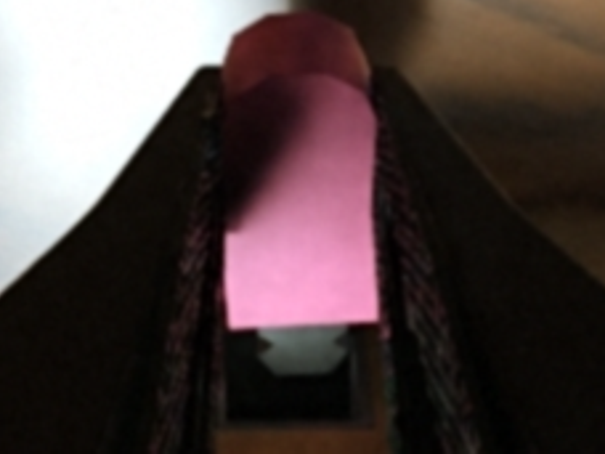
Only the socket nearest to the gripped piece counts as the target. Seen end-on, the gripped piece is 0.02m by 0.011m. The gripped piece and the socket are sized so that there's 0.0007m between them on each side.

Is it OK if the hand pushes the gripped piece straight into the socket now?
Not yet. Twist the gripped piece 2 degrees clockwise, as seen from its tail end. Shift the gripped piece 2.3 mm left and 1.9 mm farther from the camera. Then slide it straight in.
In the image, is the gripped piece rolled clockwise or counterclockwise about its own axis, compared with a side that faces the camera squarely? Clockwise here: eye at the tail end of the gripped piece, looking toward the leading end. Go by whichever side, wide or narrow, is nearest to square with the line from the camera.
counterclockwise
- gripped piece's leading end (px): x=302, y=357
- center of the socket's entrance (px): x=287, y=375
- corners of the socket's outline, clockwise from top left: x=221, y=334, x=352, y=333, x=361, y=420, x=216, y=421
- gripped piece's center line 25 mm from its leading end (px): x=299, y=241
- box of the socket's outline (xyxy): [216, 333, 361, 421]
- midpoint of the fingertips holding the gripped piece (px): x=297, y=103
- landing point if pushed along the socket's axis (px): x=302, y=389
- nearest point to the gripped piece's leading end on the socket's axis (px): x=286, y=343
